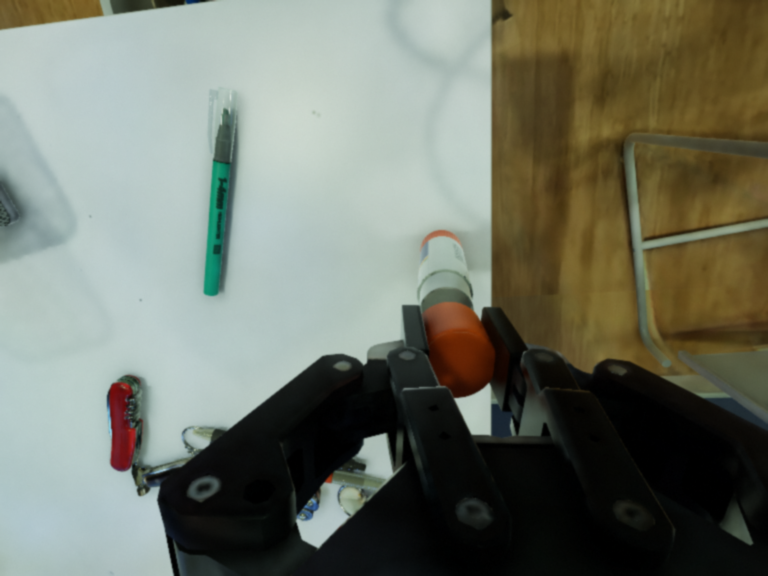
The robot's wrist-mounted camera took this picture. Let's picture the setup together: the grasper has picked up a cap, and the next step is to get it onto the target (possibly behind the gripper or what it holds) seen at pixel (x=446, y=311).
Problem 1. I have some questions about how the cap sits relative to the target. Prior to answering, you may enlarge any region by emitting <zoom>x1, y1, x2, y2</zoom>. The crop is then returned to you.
<zoom>380, 260, 500, 380</zoom>
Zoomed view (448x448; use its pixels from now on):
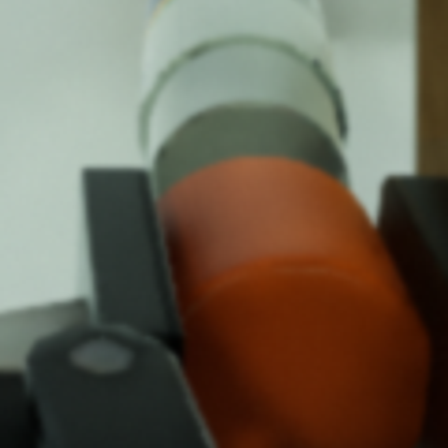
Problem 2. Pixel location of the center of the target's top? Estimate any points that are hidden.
(247, 193)
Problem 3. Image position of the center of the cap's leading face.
(253, 275)
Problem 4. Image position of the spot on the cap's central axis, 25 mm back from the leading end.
(291, 392)
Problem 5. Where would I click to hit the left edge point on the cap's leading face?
(124, 290)
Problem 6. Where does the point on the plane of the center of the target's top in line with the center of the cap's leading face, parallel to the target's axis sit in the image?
(246, 191)
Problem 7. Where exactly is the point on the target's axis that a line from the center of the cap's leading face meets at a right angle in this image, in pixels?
(255, 277)
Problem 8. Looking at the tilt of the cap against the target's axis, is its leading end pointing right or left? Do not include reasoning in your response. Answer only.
left
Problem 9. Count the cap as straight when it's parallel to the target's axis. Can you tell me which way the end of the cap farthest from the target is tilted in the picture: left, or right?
Right
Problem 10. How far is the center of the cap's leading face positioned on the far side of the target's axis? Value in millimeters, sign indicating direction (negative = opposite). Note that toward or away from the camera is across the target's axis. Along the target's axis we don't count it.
-0.3
